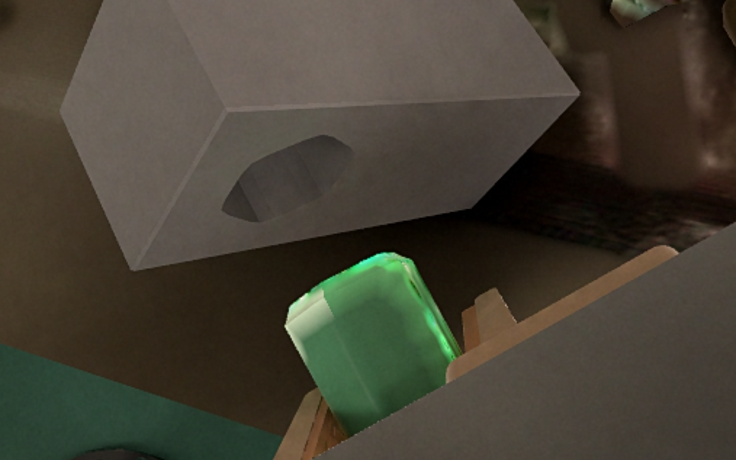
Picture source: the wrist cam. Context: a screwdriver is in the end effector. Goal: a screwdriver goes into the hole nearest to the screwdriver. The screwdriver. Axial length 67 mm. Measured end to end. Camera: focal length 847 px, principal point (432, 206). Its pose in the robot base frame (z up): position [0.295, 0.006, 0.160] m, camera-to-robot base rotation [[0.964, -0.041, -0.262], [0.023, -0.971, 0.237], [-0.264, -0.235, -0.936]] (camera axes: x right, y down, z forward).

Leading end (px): (341, 274)
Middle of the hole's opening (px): (289, 180)
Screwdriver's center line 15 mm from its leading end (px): (382, 352)
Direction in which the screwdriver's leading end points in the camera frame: [-0.48, -0.86, 0.15]
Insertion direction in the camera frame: [-0.49, -0.80, 0.34]
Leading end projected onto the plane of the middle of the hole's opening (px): (294, 190)
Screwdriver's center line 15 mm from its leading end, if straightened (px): (382, 349)

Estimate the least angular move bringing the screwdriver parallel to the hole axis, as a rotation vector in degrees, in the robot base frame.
[-9, -6, 3]

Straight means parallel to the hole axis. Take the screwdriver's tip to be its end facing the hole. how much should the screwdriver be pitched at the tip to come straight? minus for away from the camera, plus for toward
-11°

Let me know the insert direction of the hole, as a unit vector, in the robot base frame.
[-0.53, 0.85, 0.00]

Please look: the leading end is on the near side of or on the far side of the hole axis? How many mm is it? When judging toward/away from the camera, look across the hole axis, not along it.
4 mm to the far side

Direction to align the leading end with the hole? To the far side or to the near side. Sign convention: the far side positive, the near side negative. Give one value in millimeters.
-4

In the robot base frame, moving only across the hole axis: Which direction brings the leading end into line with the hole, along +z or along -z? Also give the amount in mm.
4 mm +z
